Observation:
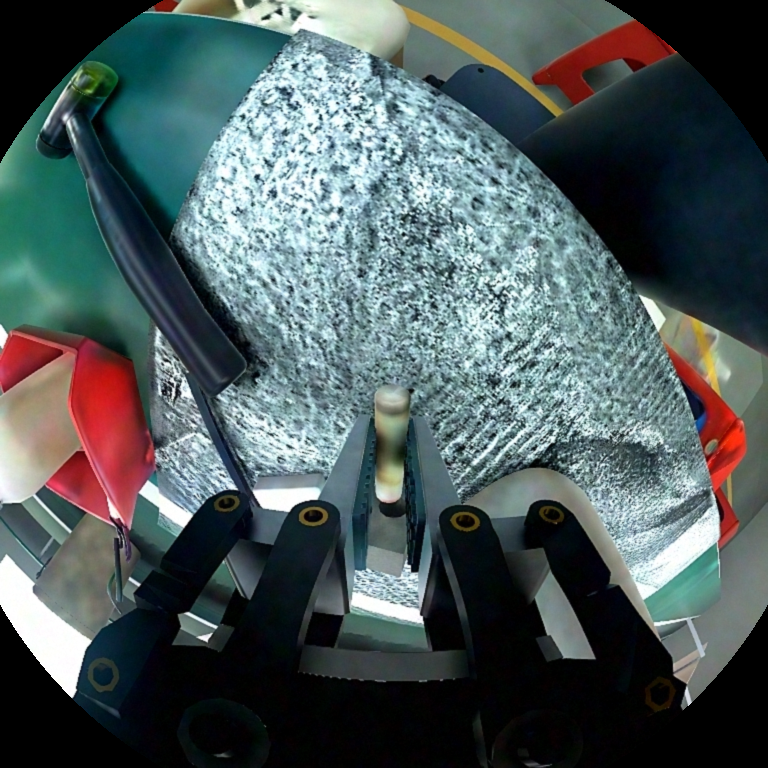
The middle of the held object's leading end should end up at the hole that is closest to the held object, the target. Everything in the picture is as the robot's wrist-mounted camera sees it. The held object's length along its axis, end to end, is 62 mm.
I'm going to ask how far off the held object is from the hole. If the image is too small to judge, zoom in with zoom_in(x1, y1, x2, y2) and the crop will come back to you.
zoom_in(300, 390, 440, 530)
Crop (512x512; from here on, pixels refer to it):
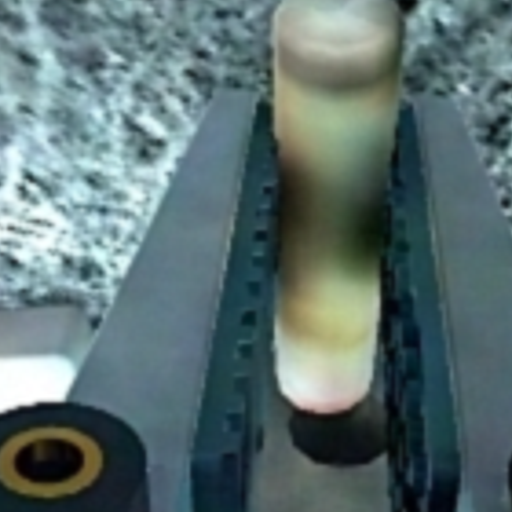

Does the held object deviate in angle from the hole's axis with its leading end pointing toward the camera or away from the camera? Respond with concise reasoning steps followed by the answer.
If it were straight, the held object would be seen about 42° from end-on
It's seen about 34° from end-on
Its back end leans 42 - 34 = 8° toward the camera, so its leading end points away from the camera
Answer: away

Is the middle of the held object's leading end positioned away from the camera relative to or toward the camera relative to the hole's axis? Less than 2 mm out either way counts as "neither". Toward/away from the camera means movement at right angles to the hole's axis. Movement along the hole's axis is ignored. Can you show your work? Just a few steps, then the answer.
Leading end at (324, 378), hole at (342, 426)
Gap along the axis ≈ 1.9 mm
Pushed straight in, it lands at (323, 388)
Its miss has a component of 37.5 px away from the camera
Scale that way ≈ 5.57 px/mm
Offset = 37.5 / 5.57 = 6.7 mm
Answer: away

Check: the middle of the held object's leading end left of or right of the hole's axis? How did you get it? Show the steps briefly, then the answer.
Leading end at (324, 378), hole at (342, 426)
Gap along the axis ≈ 1.9 mm
Pushed straight in, it lands at (323, 388)
Its miss has a component of 20.2 px left
Scale that way ≈ 7.56 px/mm
Offset = 20.2 / 7.56 = 2.7 mm
Answer: left
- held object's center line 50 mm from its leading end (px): (336, 102)
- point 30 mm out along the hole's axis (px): (352, 257)
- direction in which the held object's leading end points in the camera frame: [-0.01, 0.81, 0.58]
